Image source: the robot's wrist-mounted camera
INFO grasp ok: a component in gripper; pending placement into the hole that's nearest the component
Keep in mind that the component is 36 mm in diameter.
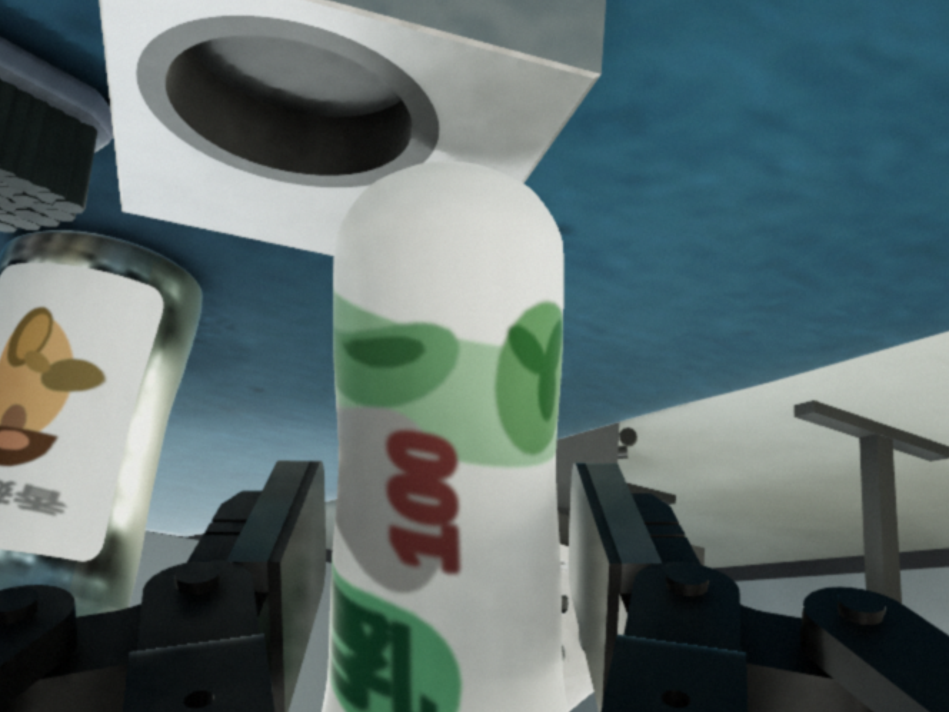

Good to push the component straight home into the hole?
No. Swing the component's back end 7° left and 8° towards the camera, pivoting on its leading end. Move the component 27 mm left and 6 mm away from the camera. Then slide it straight in.
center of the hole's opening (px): (290, 113)
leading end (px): (449, 181)
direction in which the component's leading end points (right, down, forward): [0.00, -0.98, 0.21]
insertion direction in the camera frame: [0.10, -0.92, 0.37]
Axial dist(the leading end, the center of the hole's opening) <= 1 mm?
no
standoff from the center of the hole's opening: 10 mm
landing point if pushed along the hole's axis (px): (456, 125)
